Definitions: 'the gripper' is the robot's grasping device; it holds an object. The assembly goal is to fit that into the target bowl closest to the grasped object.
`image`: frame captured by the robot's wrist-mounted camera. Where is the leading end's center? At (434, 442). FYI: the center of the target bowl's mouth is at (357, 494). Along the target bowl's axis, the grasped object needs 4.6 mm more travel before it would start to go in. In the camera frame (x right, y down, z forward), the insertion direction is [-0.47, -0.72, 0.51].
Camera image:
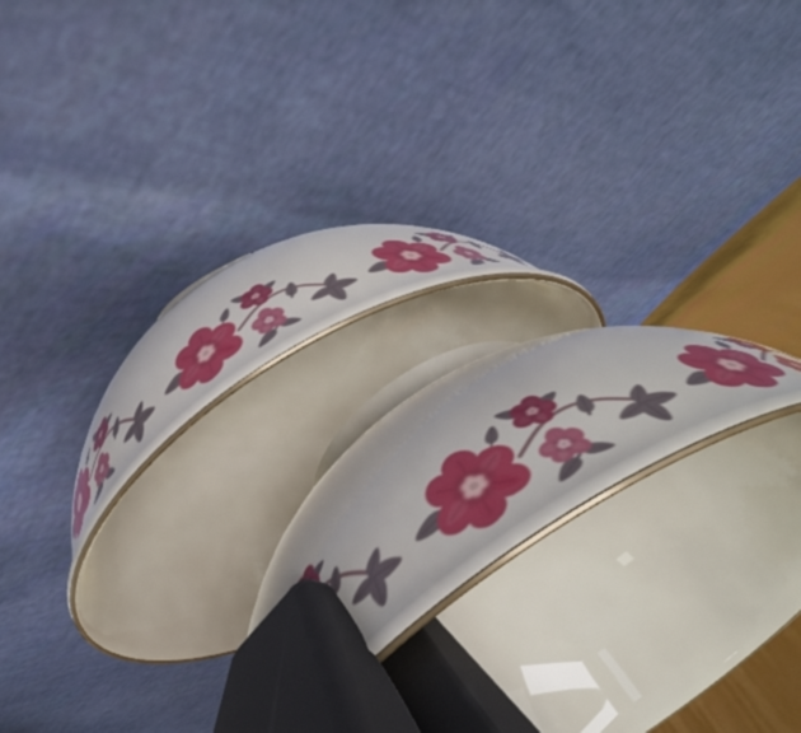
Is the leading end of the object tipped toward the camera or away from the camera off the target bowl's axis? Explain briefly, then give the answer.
If it were straight, the object would be seen about 67° from end-on
It's seen about 61° from end-on
Its back end leans 67 - 61 = 6° toward the camera, so its leading end points away from the camera
Final answer: away
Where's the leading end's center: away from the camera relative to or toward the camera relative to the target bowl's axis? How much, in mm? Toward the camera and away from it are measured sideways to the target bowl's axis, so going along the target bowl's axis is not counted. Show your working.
Leading end at (434, 442), target bowl at (357, 494)
Gap along the axis ≈ 4.6 mm
Pushed straight in, it lands at (417, 417)
Its miss has a component of 31.2 px toward the camera
Scale that way ≈ 2.76 px/mm
Offset = 31.2 / 2.76 = 11.3 mm
Final answer: 11.3 mm toward
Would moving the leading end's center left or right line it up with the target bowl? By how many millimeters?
13.6 mm left
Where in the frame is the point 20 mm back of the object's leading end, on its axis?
(513, 553)
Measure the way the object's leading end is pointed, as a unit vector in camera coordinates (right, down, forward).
[-0.44, -0.67, 0.60]
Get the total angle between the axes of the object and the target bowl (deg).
6
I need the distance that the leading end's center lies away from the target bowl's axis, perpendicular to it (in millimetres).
17.7
